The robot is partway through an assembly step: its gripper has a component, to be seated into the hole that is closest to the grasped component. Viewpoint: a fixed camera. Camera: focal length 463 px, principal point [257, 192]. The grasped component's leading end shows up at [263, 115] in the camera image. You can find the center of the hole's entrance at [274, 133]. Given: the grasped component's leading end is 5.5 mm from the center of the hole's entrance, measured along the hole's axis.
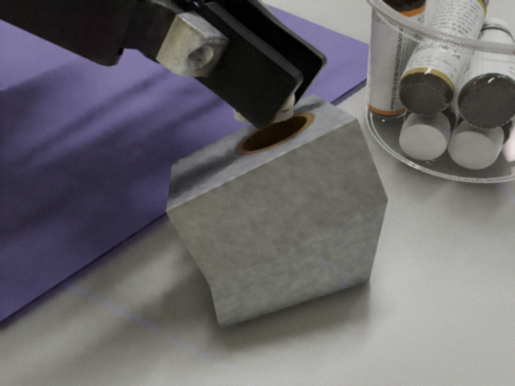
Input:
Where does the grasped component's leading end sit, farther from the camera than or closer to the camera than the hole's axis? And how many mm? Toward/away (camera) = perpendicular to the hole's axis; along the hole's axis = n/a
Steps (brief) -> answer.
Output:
Leading end at [263, 115], hole at [274, 133]
Gap along the axis ≈ 5.5 mm
Pushed straight in, it lands at [270, 129]
Its miss has a component of 5.1 px farther from the camera
Scale that way ≈ 0.75 px/mm
Offset = 5.1 / 0.75 = 6.8 mm
Answer: 6.8 mm farther

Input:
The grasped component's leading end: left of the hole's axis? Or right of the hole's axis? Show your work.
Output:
Leading end at [263, 115], hole at [274, 133]
Gap along the axis ≈ 5.5 mm
Pushed straight in, it lands at [270, 129]
Its miss has a component of 2.0 px left
Scale that way ≈ 2.86 px/mm
Offset = 2.0 / 2.86 = 0.7 mm
Answer: Left

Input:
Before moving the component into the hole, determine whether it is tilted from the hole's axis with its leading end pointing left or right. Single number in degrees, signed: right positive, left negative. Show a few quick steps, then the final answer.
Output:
Leading end at [263, 115]
10 mm back along its center line: [262, 87]
If it were straight, that would be at [251, 89]
The difference has a component of 10.6 px right
At about 2.91 px/mm, that's 10.6 / 2.91 = 3.6 mm
Its back end leans asin(3.6 / 10) = 21° that way, so its leading end points left
Answer: -21

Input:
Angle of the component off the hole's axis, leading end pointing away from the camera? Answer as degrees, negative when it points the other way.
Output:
3
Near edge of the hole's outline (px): [278, 142]
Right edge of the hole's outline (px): [306, 117]
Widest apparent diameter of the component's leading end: 58 px
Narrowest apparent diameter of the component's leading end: 16 px
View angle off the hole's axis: 74°
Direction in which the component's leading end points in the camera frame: [0.05, 0.91, 0.42]
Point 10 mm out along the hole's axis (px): [262, 107]
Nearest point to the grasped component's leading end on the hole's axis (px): [267, 119]
